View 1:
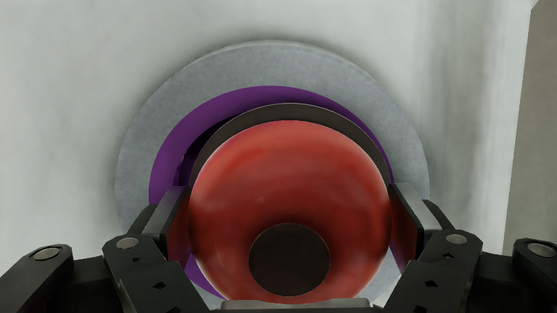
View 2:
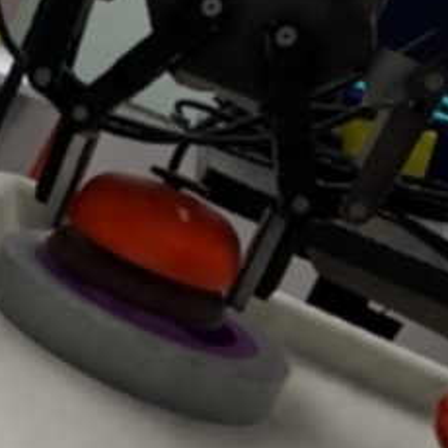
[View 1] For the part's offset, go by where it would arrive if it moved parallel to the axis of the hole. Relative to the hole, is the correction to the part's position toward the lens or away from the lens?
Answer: Away from the lens
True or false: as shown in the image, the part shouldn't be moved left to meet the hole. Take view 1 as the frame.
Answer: False
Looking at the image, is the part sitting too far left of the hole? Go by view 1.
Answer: No
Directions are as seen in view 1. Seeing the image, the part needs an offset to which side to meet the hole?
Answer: The left
